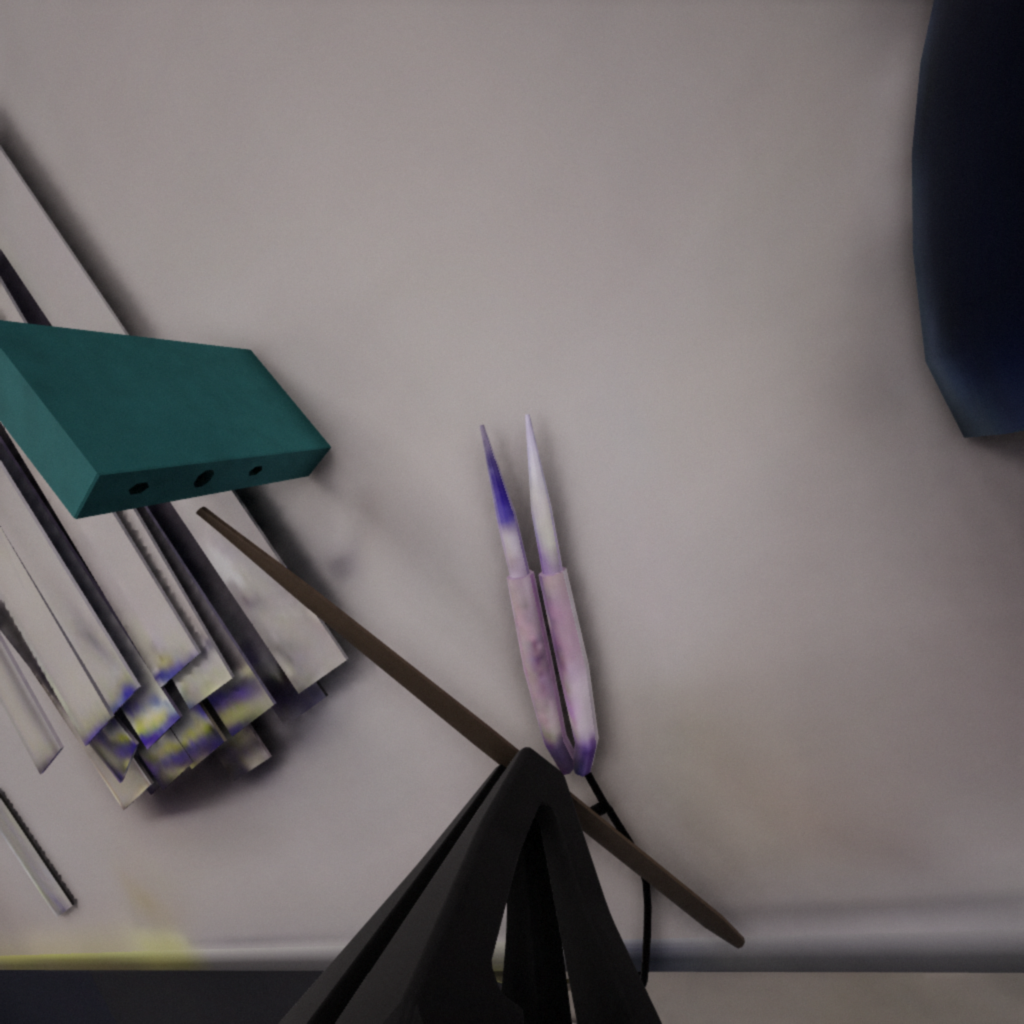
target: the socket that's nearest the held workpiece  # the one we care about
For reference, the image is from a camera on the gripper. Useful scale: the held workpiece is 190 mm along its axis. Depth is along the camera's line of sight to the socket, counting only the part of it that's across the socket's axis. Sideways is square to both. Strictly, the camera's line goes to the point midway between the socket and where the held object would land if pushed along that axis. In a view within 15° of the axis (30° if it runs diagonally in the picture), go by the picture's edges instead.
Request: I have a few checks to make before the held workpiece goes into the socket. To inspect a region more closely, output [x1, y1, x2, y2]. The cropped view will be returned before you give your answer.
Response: [110, 430, 320, 640]
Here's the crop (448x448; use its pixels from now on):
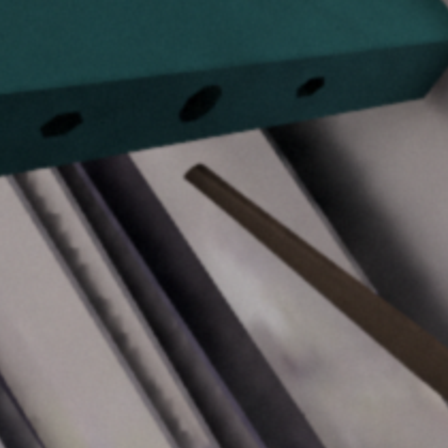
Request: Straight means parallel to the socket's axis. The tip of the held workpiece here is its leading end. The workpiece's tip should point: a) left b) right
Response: b
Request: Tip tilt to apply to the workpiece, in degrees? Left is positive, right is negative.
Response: -12°
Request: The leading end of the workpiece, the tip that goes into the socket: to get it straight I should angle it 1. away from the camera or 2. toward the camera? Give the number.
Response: 1
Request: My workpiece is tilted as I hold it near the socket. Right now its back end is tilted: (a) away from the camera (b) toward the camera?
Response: a
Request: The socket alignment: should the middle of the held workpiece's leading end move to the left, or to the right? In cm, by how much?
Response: right, 0.52 cm
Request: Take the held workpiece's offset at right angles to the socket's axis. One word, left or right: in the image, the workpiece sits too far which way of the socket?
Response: left
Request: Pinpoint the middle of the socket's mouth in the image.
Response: [200, 103]
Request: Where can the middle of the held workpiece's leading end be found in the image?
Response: [193, 170]
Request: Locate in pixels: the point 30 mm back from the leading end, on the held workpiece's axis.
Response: [389, 328]
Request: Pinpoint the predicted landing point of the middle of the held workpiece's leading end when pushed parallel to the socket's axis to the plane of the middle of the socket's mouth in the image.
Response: [161, 130]
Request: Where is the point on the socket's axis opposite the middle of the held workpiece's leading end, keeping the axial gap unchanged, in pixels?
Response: [232, 143]
